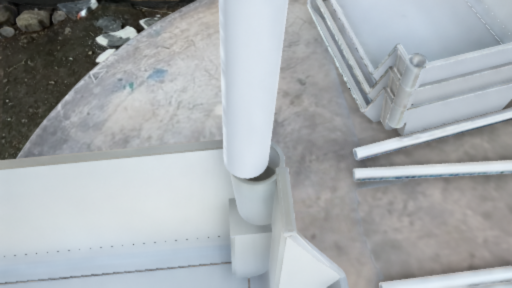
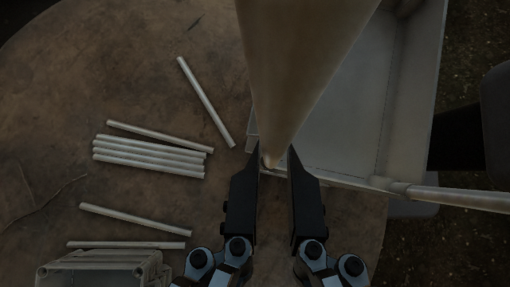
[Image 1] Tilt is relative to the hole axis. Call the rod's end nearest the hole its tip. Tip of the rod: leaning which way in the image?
Left
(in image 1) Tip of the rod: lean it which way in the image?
Right
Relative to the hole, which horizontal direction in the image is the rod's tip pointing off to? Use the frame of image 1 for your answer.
Left
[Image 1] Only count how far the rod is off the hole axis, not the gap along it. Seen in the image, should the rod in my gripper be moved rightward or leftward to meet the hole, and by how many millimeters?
Rightward, 3 mm
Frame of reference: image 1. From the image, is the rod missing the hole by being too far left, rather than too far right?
Yes
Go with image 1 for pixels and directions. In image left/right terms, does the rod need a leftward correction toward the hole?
No
